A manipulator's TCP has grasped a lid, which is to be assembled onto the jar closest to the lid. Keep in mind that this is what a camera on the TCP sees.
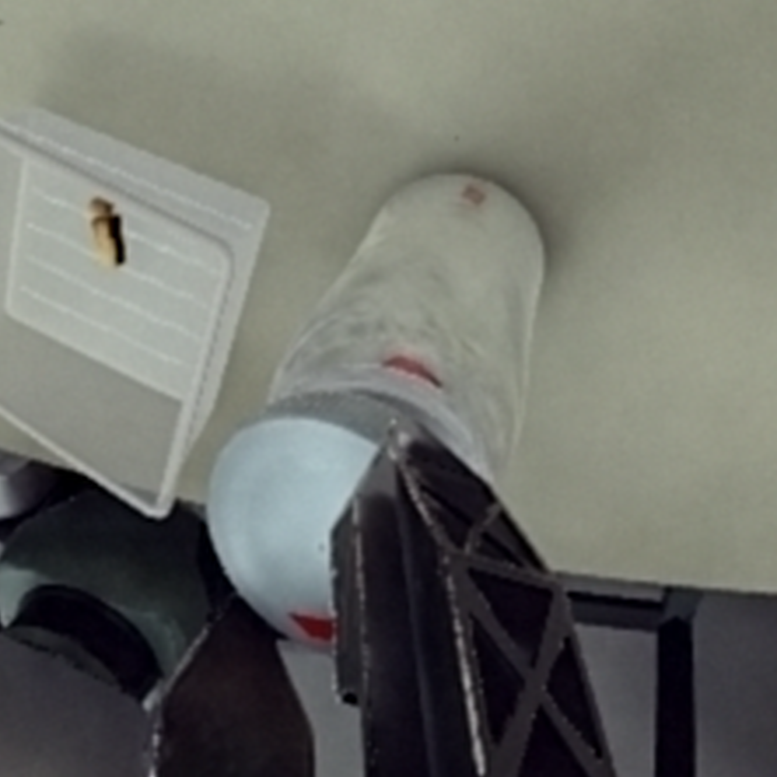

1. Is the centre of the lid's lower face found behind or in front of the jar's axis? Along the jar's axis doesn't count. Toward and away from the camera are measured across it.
behind

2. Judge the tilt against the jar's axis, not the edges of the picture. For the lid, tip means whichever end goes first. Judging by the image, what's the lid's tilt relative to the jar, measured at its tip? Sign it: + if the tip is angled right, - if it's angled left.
15°

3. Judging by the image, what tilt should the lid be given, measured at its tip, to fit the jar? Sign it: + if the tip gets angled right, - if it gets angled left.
-15°

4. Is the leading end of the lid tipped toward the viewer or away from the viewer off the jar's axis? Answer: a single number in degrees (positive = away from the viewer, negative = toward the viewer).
5

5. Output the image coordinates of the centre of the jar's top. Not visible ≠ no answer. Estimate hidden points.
[364, 488]

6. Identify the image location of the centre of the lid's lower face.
[349, 522]

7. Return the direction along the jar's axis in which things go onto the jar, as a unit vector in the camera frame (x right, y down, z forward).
[0.30, -0.33, 0.90]

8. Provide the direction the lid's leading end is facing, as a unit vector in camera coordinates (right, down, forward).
[0.50, -0.15, 0.85]

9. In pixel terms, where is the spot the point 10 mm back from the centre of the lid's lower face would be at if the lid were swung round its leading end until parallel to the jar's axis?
[332, 559]

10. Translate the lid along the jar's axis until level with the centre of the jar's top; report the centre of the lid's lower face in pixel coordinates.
[359, 496]
